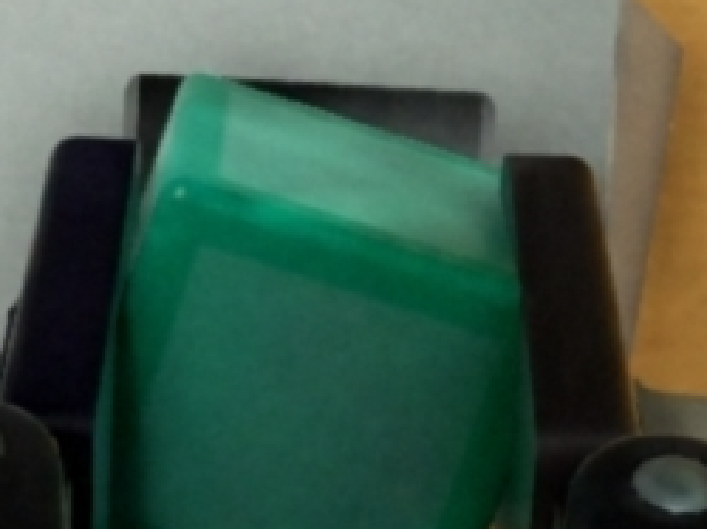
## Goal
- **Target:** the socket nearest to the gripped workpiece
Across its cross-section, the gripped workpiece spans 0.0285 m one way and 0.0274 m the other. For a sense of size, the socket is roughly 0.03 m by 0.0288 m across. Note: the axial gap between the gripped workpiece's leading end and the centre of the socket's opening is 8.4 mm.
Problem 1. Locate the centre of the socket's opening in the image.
[301, 257]
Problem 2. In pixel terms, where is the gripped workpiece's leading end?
[307, 281]
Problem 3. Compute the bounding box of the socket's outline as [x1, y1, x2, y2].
[109, 71, 497, 442]
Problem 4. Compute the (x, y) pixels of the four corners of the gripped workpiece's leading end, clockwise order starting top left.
[186, 63], [539, 177], [423, 492], [80, 382]
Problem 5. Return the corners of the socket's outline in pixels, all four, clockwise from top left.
[125, 71], [497, 92], [476, 442], [109, 420]
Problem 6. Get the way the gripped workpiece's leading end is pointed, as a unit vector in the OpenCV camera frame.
[0.03, -0.21, 0.98]
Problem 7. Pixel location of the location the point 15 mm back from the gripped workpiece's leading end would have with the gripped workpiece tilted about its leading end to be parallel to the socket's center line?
[305, 329]
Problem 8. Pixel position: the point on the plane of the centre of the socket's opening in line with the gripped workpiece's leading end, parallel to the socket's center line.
[308, 257]
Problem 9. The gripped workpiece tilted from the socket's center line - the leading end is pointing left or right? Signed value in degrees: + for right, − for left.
0
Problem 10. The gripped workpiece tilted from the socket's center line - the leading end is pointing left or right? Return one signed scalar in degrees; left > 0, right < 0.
0
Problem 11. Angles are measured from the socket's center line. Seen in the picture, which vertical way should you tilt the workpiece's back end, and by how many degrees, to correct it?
Up, 6°
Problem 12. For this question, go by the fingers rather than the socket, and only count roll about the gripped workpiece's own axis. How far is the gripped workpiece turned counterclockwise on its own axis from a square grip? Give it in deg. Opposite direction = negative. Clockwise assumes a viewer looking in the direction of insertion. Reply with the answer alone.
-15
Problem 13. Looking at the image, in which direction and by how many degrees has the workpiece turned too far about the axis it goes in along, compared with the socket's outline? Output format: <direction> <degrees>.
clockwise 15
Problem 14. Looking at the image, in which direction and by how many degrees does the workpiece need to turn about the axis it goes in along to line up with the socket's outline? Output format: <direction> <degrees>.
counterclockwise 15
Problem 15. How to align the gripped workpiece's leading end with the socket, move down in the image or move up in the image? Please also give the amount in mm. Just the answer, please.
0.1 mm down
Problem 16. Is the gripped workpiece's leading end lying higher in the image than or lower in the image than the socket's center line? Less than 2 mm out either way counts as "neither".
neither
